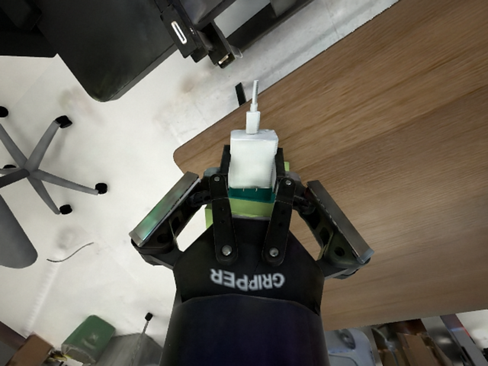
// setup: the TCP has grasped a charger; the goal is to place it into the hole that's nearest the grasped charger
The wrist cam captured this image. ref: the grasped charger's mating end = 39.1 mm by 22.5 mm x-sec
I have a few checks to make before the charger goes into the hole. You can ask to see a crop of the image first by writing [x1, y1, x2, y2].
[150, 30, 340, 220]
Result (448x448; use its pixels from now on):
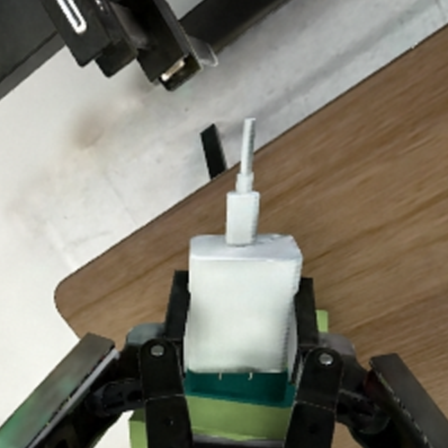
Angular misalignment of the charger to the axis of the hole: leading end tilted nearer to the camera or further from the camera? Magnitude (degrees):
Further, 5.3°
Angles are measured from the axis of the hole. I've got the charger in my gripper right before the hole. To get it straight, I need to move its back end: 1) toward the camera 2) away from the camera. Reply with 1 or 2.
2
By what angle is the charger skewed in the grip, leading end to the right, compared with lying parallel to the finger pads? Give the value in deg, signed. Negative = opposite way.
1.0
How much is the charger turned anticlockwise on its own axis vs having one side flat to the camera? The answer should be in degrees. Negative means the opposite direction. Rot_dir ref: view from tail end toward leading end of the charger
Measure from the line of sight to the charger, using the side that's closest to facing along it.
8.9
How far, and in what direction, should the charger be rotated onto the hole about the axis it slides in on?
16.0 degrees clockwise
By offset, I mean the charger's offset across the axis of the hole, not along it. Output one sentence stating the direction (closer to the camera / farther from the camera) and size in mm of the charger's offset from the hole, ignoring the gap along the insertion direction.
The charger is 2.5 mm farther from the camera.
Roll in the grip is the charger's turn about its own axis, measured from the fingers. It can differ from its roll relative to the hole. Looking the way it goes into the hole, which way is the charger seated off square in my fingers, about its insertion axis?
Counterclockwise
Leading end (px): (234, 375)
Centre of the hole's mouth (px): (234, 380)
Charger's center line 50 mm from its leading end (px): (242, 263)
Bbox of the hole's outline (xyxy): [175, 360, 288, 404]
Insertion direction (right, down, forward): [-0.02, 0.88, 0.48]
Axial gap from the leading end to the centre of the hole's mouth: 0.9 mm
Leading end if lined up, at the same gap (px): (234, 378)
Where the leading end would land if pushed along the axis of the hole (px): (234, 377)
